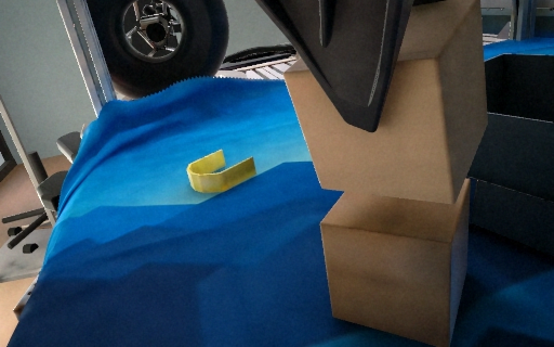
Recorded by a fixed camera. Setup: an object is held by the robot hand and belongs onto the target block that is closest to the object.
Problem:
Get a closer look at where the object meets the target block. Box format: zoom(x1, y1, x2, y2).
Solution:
zoom(254, 47, 554, 347)
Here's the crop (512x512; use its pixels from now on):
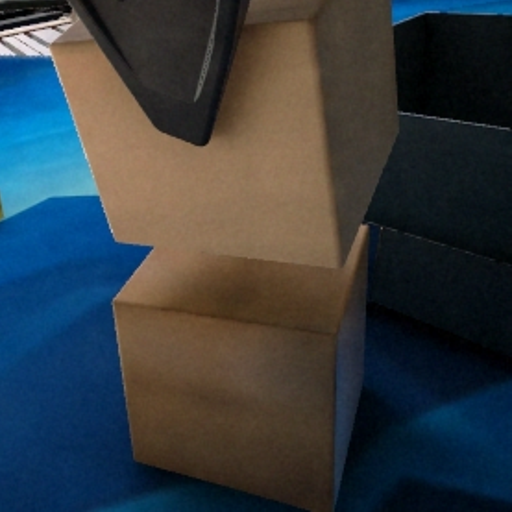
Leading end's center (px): (256, 187)
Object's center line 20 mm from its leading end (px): (244, 124)
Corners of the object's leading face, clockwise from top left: (197, 130), (400, 131), (343, 271), (113, 243)
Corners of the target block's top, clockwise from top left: (182, 208), (370, 223), (337, 337), (109, 301)
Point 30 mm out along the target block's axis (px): (241, 165)
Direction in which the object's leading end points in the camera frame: [0.32, 0.79, 0.51]
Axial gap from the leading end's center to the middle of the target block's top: 0.023 m
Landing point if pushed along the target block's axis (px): (258, 259)
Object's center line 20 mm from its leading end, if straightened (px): (254, 118)
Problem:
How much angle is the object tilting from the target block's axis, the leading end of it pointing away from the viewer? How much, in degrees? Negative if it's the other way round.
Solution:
10
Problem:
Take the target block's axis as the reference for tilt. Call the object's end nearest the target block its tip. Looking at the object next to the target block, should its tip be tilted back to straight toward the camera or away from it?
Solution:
Its tip should be tilted back toward the camera.
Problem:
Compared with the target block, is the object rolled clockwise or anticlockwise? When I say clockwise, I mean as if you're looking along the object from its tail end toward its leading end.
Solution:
Clockwise
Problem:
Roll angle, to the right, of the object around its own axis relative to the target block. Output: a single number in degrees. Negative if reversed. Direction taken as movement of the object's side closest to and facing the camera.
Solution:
-6
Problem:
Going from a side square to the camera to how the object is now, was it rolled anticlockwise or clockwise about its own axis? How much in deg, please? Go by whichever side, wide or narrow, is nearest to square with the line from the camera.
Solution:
25° clockwise
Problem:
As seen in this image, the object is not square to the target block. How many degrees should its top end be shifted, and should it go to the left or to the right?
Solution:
7 degrees, to the right
